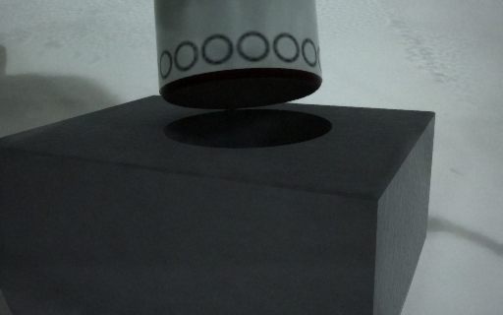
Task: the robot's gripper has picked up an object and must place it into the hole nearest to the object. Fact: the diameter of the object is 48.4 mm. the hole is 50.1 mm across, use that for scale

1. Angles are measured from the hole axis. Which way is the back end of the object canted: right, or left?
It's canted left.

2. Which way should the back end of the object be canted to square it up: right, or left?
It should be canted right.

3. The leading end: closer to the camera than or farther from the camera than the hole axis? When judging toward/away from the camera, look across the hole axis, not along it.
farther

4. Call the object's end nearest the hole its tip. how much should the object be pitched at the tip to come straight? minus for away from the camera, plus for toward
-21°

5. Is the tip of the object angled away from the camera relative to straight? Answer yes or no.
no

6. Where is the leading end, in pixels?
(241, 95)

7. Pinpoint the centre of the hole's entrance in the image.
(247, 125)

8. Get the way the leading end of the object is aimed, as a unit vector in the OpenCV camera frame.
[0.07, 0.99, -0.08]

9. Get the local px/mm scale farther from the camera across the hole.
0.8

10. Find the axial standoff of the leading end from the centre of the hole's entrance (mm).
8.7

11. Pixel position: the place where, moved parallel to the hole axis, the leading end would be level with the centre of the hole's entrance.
(242, 124)

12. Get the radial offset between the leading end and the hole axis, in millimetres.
2.8
